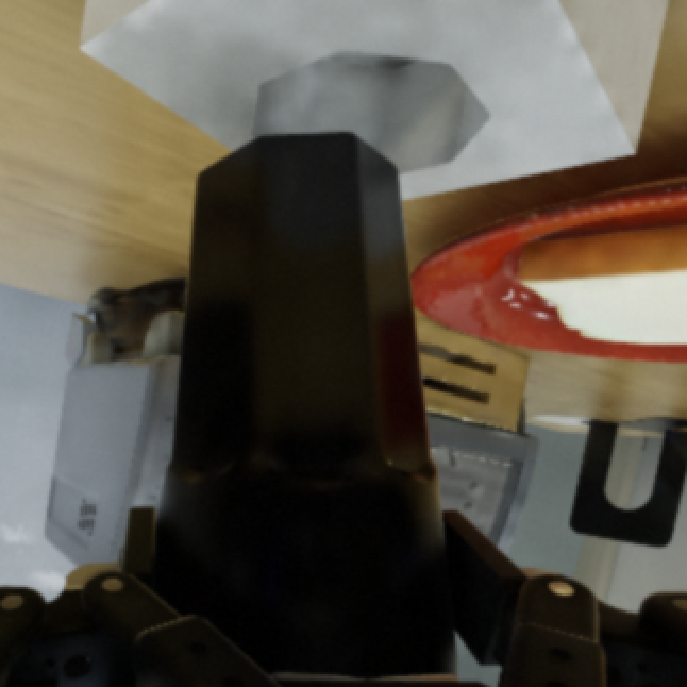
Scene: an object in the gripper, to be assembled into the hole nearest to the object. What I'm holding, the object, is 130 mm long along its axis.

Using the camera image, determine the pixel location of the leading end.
[290, 189]
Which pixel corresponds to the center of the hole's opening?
[360, 126]
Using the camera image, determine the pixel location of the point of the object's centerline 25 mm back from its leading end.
[290, 281]
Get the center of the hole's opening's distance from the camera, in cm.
19.1 cm
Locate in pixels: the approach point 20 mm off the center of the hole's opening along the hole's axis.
[346, 204]
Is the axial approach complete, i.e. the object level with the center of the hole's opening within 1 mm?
No
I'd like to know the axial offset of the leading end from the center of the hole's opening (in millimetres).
17.4 mm
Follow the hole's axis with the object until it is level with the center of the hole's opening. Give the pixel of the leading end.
[302, 123]
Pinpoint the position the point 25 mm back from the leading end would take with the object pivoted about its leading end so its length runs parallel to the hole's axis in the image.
[273, 283]
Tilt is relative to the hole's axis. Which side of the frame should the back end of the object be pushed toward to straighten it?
Left
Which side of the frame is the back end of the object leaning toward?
Right
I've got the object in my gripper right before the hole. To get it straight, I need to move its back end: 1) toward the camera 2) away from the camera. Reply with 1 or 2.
2
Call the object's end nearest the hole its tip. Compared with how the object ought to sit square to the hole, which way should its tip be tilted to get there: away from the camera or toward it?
Toward it
